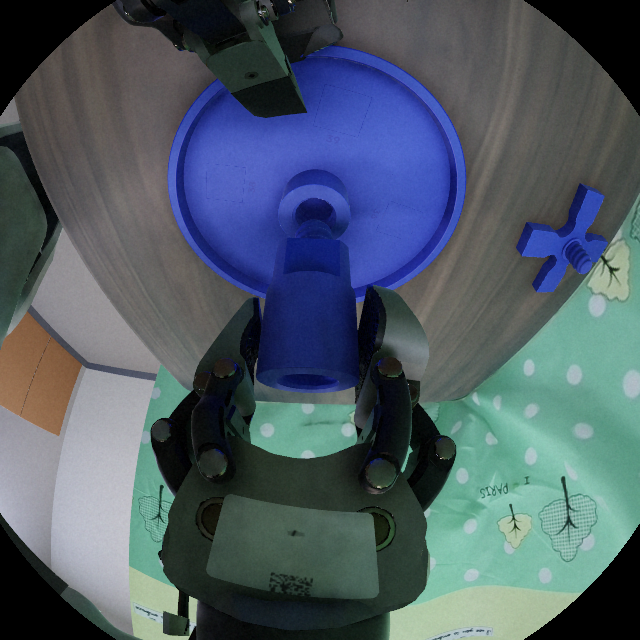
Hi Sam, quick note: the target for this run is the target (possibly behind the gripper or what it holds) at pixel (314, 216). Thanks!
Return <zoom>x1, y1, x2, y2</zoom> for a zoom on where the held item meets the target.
<zoom>240, 180, 420, 360</zoom>
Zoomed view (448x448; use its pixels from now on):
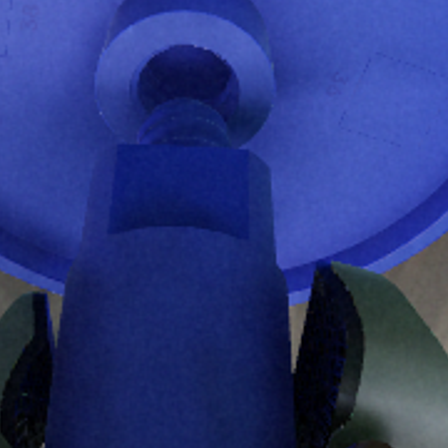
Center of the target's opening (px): x=185, y=91
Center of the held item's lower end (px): x=184, y=123
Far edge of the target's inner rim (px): x=182, y=134
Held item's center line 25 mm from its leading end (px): x=180, y=201
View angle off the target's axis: 30°
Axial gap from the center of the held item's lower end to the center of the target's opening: 5.2 mm
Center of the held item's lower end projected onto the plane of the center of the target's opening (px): x=185, y=111
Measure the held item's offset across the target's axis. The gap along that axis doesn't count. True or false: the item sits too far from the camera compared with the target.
True
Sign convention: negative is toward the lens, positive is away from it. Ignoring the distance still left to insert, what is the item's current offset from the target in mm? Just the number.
6.0
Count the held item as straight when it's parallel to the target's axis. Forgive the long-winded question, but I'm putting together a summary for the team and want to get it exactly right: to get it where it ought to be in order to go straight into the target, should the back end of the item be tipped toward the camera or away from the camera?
Toward
